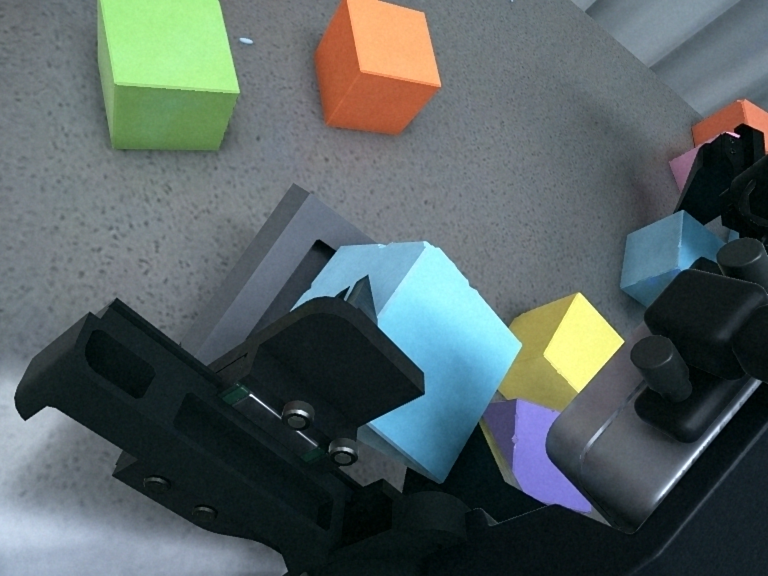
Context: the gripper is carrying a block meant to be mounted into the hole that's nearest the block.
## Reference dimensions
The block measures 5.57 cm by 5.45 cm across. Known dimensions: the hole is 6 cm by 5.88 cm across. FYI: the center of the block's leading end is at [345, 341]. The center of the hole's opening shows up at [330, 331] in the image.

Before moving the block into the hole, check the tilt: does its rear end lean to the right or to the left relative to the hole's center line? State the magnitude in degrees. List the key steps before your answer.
Leading end at [345, 341]
50 mm back along its center line: [422, 360]
If it were straight, that would be at [397, 405]
The difference has a component of 28.8 px to the right
At about 2.87 px/mm, that's 28.8 / 2.87 = 10.0 mm
Its rear end leans asin(10.0 / 50) = 12° that way, so its leading end points to the left
=> 12° right
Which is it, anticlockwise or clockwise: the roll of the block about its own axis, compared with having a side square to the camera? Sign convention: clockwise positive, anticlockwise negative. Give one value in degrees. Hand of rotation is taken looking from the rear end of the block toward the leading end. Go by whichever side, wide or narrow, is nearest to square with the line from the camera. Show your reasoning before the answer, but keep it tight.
Across its leading end, its midline runs from [304, 399] to [383, 288]
Square to the camera, that would run from [328, 409] to [362, 275]
So it's rolled about 24° clockwise
=> 24
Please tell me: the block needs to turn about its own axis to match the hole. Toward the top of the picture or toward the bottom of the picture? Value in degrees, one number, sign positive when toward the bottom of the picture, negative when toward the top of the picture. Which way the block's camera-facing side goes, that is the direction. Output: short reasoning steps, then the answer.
Across its leading end, its midline runs from [304, 399] to [383, 288]
Matched to the hole, that would run from [313, 405] to [375, 281]
So it's rolled about 11° toward the top of the picture
=> 11
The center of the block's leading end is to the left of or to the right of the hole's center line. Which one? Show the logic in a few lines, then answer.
Leading end at [345, 341], hole at [330, 331]
Gap along the axis ≈ 16.3 mm
Pushed straight in, it lands at [333, 325]
Its miss has a component of 3.3 px to the right
Scale that way ≈ 2.26 px/mm
Offset = 3.3 / 2.26 = 1.5 mm
=> Right
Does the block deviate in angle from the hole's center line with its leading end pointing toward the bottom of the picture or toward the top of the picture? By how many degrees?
15° down
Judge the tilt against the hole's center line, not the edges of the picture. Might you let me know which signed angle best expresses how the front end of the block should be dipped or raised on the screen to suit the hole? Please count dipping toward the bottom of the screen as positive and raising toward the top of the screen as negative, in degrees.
-15°
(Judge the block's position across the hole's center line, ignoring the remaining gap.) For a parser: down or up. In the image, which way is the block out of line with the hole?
up
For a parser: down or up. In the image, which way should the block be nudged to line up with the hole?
down
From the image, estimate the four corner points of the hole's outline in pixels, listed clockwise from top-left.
[317, 237], [417, 307], [340, 412], [231, 358]
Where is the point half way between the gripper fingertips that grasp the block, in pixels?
[399, 325]
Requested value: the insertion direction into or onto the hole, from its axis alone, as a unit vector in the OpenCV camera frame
[-0.39, -0.33, 0.86]
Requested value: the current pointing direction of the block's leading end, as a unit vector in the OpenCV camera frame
[-0.56, -0.04, 0.83]
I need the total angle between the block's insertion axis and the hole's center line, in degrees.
19
